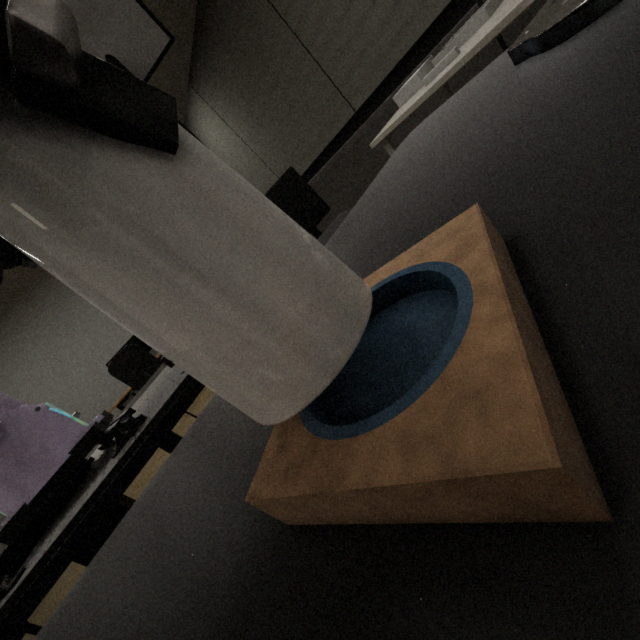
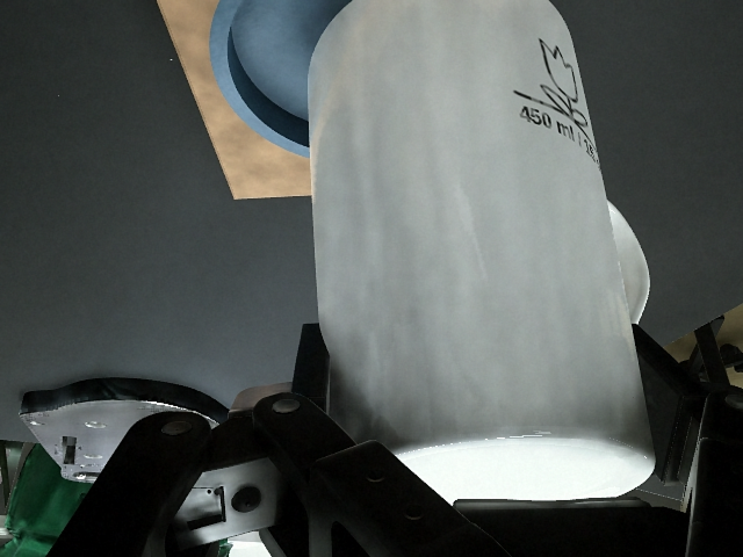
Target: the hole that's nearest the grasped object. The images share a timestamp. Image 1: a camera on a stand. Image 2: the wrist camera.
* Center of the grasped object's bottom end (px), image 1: (308, 347)
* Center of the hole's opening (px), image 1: (369, 340)
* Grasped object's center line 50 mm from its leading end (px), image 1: (226, 282)
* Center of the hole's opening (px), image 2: (356, 68)
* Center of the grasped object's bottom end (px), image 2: (439, 86)
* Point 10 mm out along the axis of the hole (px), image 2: (356, 88)
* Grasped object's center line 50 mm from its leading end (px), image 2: (454, 207)
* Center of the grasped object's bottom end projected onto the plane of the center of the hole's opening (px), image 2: (436, 56)
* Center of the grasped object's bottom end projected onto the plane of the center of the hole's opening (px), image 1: (329, 364)

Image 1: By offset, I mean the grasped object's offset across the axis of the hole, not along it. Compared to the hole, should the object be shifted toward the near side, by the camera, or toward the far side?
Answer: Toward the near side, 15.9 mm.

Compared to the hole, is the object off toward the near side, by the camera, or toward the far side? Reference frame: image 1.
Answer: Toward the far side, 15.9 mm.

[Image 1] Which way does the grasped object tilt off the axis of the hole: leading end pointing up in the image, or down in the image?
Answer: Up

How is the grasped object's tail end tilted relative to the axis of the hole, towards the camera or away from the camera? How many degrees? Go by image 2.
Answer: Towards, 1.2°

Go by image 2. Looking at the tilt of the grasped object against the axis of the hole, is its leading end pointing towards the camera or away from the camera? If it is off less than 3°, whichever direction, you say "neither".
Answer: neither
